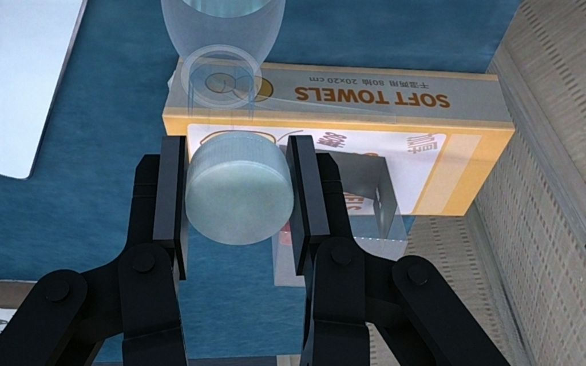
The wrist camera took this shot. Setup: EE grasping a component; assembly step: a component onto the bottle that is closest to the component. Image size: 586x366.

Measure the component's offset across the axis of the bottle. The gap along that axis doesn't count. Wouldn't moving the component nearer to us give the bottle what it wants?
No

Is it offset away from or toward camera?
Toward

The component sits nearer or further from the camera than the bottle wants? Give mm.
Nearer, 9.2 mm.

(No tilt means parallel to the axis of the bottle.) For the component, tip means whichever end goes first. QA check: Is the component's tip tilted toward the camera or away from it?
The tip is tilted 14° away from the camera.

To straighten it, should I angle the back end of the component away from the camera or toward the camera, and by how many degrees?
Away from the camera, 14 degrees

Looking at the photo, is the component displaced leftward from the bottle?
No

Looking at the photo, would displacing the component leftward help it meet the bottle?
Yes
